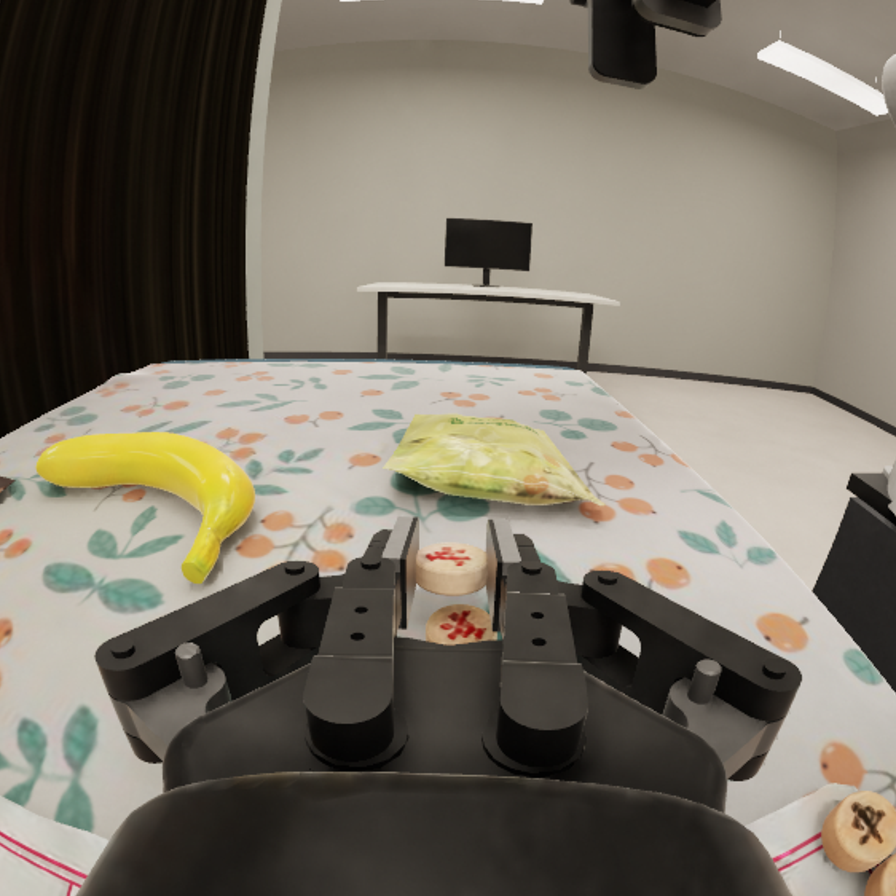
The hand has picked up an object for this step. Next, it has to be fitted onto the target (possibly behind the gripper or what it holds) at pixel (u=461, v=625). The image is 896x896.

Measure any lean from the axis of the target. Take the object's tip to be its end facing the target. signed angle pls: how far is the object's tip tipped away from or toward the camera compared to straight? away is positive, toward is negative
-12°
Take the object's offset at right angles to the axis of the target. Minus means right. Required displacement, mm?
-4.2 mm
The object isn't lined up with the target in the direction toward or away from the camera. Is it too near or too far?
Too far
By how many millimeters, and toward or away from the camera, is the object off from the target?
4.9 mm away from the camera.
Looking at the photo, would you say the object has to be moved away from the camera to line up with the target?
No
